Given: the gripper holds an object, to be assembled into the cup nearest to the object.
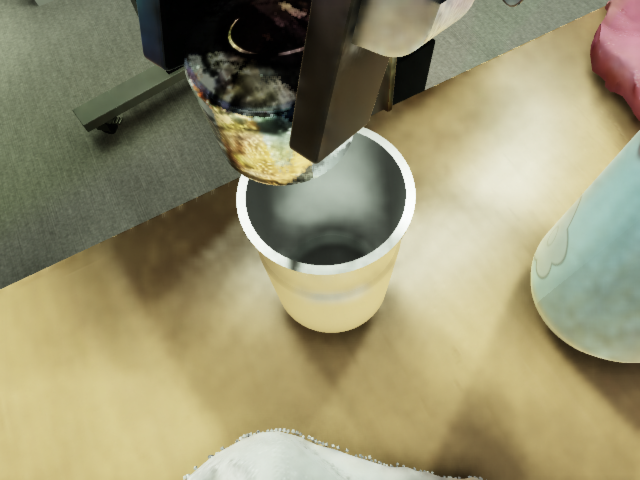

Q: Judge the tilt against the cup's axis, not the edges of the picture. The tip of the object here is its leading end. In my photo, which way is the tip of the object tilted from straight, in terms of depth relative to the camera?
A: Away from the camera

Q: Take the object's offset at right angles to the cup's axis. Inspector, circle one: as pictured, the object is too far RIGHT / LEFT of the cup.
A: Left

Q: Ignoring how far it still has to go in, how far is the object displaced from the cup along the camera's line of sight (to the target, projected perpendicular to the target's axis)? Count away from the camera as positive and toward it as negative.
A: +5.5 mm

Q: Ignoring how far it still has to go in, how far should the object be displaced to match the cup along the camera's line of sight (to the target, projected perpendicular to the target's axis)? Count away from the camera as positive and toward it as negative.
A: -5.5 mm
